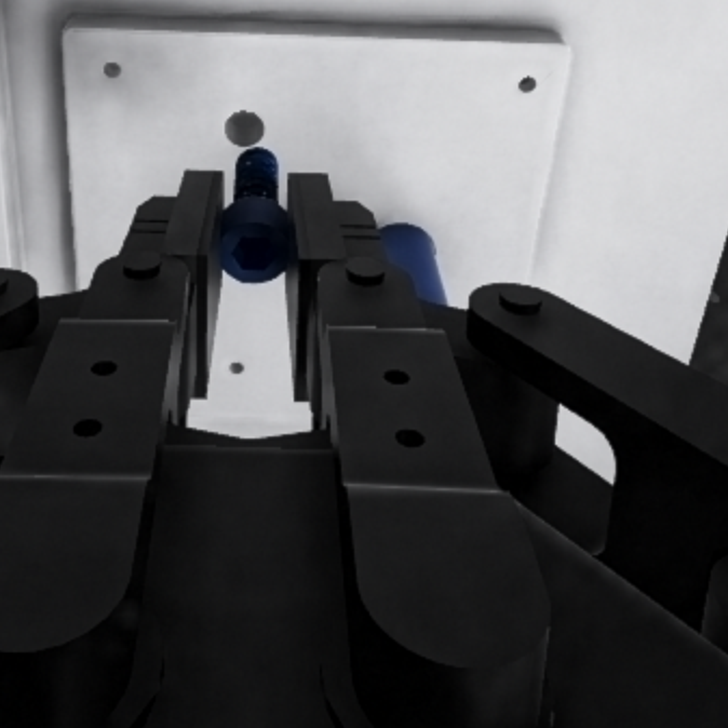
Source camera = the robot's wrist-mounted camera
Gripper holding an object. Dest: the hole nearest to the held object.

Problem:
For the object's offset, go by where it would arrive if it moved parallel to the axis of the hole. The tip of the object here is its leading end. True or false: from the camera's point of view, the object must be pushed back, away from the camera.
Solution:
True
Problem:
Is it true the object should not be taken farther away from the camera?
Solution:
No
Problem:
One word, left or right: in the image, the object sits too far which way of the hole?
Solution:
right
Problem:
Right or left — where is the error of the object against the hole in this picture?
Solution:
Right
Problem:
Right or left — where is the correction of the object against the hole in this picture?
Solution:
Left
